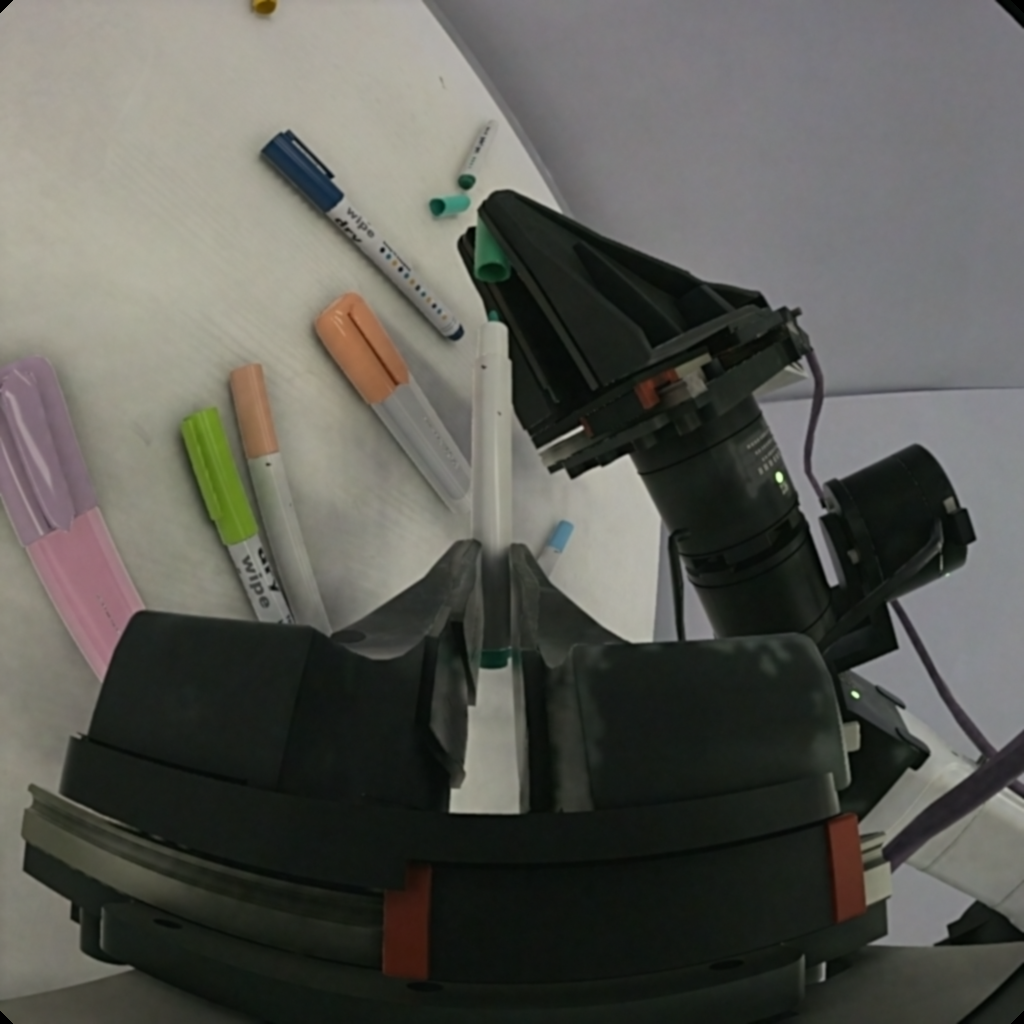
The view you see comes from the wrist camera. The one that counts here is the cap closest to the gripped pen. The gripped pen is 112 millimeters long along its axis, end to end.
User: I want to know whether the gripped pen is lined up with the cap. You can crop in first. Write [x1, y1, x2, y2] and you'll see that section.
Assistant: [410, 220, 640, 450]
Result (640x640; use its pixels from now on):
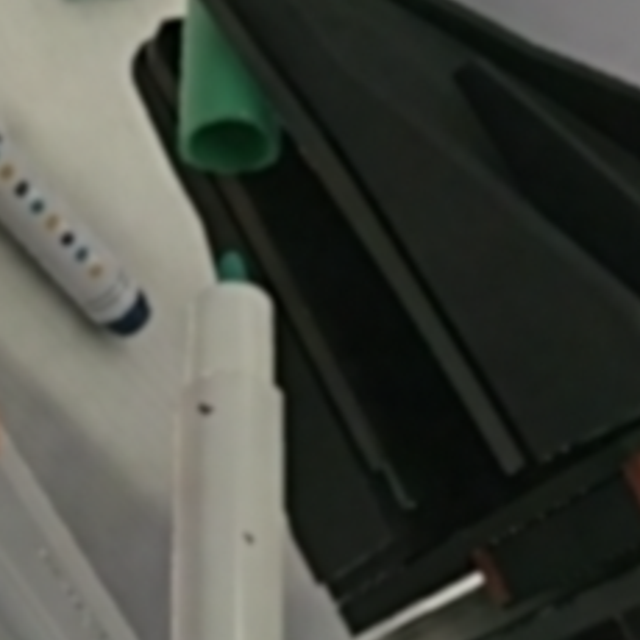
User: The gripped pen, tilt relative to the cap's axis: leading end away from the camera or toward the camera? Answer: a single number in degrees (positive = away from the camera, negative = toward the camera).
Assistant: -5
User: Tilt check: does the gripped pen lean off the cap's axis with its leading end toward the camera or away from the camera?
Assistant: Toward
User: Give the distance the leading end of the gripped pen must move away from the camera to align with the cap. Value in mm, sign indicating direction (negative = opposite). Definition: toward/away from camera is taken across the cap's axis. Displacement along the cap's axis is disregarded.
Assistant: -3
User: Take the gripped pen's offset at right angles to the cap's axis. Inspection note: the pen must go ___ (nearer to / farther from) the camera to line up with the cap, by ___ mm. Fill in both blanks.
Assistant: Nearer to, 3 mm
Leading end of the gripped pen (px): [231, 254]
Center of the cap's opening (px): [229, 145]
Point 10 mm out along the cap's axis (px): [228, 209]
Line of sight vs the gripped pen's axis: 60°
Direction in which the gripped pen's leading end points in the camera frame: [0.00, -0.99, 0.11]
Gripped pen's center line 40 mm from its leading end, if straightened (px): [229, 563]
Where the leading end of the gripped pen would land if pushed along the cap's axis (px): [232, 161]
